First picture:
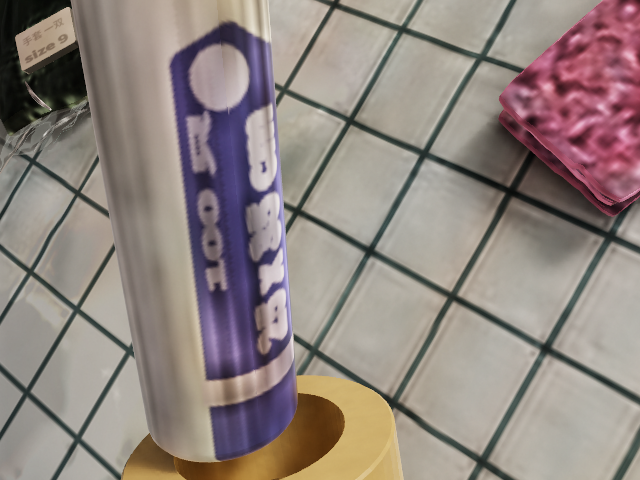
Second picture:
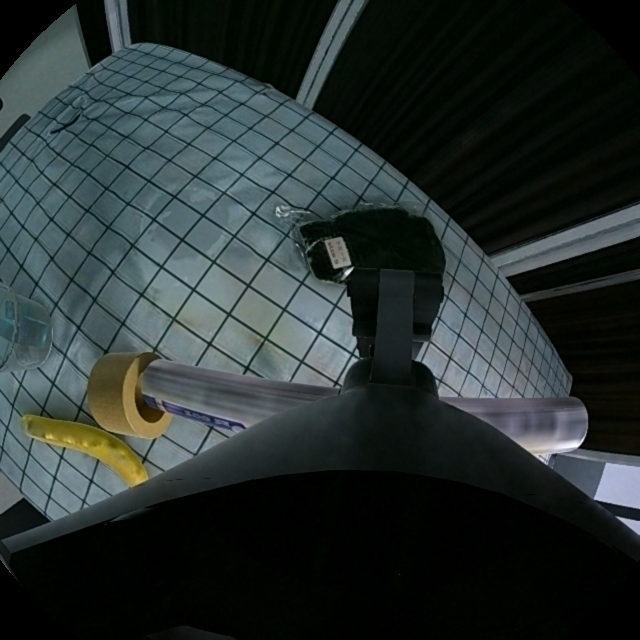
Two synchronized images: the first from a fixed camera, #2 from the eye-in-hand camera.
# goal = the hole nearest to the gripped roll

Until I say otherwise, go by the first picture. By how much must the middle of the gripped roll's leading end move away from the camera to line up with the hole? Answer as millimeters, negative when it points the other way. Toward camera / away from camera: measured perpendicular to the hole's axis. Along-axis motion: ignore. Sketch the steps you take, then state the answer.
The first picture: leading end at (225, 415), hole at (260, 433)
The second picture: leading end at (156, 382), hole at (152, 395)
Let g be the gap along the axis, d the offset away from the first picture's camera, and s the offset to the right in the first picture
s ≈ -7.8 mm
In the first picture it looks 6.4 mm out along the axis: 0.89 g + 0.47 d + 0.01 s = 6.4
In the second picture it looks -10.1 mm across the axis (down is positive): -0.62 d + 0.79 s = -10.1
Solving: g = 3.9 mm, d = 6.4 mm
Final answer: -6.4

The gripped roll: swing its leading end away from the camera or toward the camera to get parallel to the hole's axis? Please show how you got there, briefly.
If it were straight, the gripped roll would be seen about 65° from end-on
It's seen about 54° from end-on
Its back end leans 65 - 54 = 11° toward the camera, so its leading end points away from the camera
Final answer: toward
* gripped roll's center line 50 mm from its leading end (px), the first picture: (202, 233)
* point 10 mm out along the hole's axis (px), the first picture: (253, 396)
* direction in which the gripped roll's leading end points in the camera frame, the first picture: [0.05, 0.95, 0.31]
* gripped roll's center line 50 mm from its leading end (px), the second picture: (207, 396)
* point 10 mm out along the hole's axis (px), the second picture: (162, 396)
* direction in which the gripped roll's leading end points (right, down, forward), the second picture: [-0.98, -0.07, 0.21]
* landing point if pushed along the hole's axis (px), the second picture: (152, 382)
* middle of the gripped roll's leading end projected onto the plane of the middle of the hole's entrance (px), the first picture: (228, 429)

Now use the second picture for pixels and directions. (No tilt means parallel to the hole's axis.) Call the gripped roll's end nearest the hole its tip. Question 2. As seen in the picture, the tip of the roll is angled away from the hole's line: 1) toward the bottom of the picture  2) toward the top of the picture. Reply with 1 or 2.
2
